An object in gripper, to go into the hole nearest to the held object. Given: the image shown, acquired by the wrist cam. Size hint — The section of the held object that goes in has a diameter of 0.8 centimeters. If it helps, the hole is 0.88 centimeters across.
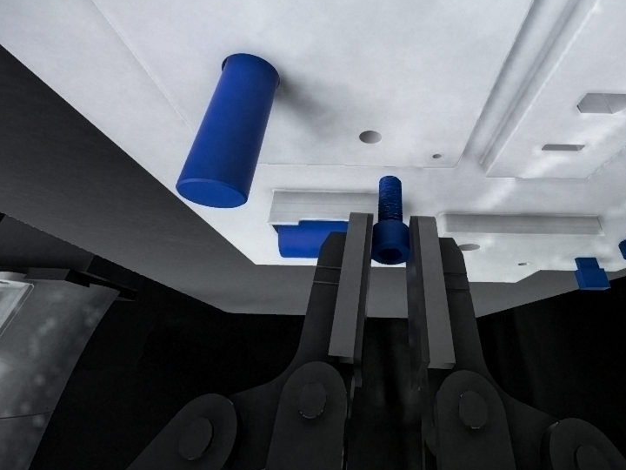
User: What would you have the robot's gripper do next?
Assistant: Swing the object's rear end 15° further from the camera, pivoting on its leading end. Shift the object 7.5 mm to the left. Then push it straight in.
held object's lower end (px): (390, 182)
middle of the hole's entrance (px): (370, 137)
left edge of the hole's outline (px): (359, 137)
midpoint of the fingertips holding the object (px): (390, 252)
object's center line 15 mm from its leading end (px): (390, 217)
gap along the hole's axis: 20.0 mm
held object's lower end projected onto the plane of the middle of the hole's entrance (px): (389, 137)
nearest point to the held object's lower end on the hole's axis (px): (369, 182)
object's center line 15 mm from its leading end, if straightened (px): (390, 222)
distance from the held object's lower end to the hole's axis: 7.5 mm
